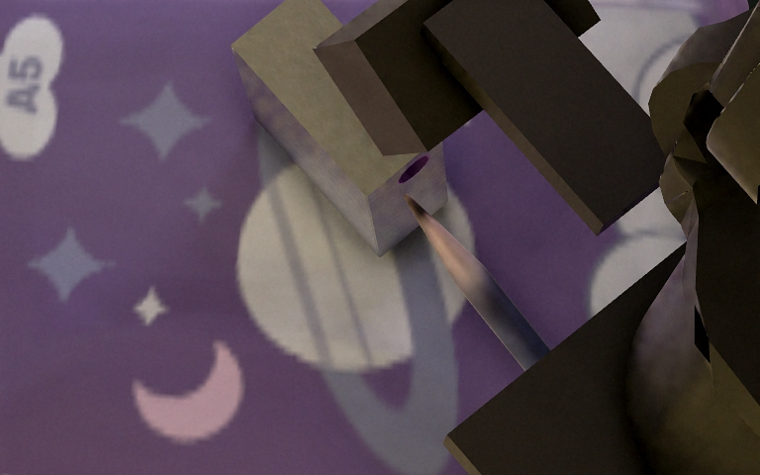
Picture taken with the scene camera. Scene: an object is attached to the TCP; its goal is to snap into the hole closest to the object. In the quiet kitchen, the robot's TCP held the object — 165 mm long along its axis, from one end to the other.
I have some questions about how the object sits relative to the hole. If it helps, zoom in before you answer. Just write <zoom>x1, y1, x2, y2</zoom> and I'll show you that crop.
<zoom>310, 90, 510, 290</zoom>
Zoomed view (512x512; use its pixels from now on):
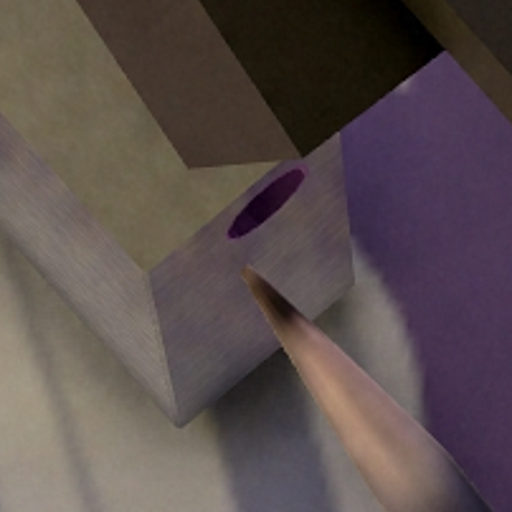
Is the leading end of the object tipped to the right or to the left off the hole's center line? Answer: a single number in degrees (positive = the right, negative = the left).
3
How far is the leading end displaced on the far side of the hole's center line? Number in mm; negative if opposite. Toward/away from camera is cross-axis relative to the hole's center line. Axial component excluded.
-1.8
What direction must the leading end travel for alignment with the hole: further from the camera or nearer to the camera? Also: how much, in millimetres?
Further, 1.8 mm
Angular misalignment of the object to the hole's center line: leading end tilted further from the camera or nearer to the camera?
Nearer
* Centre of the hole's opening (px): (266, 203)
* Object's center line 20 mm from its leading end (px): (395, 455)
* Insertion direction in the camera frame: [-0.65, -0.73, 0.23]
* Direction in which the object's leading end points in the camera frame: [-0.63, -0.78, 0.05]
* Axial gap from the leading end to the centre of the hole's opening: 3.2 mm
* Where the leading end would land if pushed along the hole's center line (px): (218, 239)
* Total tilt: 11 degrees
